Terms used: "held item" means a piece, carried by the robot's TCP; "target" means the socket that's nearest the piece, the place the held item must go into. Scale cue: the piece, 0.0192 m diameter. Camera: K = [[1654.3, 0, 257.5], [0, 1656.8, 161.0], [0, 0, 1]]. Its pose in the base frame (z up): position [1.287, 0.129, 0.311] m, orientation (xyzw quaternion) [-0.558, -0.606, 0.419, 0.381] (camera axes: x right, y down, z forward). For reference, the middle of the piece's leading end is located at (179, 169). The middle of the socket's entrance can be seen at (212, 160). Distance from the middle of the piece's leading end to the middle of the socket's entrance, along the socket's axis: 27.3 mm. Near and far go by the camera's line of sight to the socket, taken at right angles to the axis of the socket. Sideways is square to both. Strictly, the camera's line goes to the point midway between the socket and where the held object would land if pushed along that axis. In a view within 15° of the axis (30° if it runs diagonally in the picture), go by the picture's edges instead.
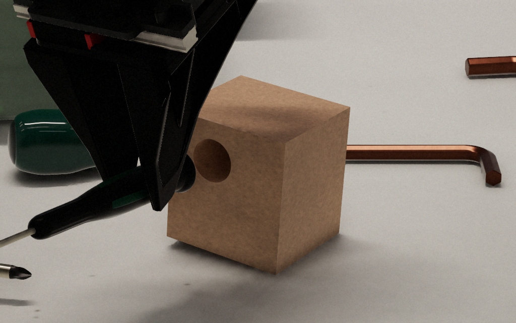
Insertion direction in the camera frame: [0.55, -0.30, 0.78]
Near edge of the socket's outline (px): (227, 152)
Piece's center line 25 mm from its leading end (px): (145, 183)

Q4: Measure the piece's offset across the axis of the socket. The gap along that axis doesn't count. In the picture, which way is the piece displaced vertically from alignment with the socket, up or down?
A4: Up

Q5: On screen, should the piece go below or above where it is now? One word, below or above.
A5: below

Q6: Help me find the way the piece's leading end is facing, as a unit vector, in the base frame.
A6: [-0.89, 0.46, -0.08]

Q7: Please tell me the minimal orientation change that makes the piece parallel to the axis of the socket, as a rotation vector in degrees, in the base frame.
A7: [2, 4, -1]
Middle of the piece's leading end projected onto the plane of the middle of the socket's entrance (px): (215, 150)
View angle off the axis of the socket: 40 deg

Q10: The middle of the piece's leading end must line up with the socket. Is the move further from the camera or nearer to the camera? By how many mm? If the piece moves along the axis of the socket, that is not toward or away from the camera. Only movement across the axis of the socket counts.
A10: 5 mm further

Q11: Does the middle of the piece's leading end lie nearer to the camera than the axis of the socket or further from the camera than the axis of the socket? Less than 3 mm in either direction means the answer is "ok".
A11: Nearer
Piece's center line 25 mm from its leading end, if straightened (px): (144, 188)
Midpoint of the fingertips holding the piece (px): (152, 185)
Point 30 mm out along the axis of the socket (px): (172, 182)
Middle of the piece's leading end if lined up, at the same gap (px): (176, 180)

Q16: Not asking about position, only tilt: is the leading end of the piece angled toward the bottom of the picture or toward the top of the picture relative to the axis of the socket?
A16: Down

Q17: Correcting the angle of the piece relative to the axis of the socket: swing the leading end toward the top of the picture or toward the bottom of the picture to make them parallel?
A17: Up

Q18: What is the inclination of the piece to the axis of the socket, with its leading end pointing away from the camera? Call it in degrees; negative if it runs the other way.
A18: 3
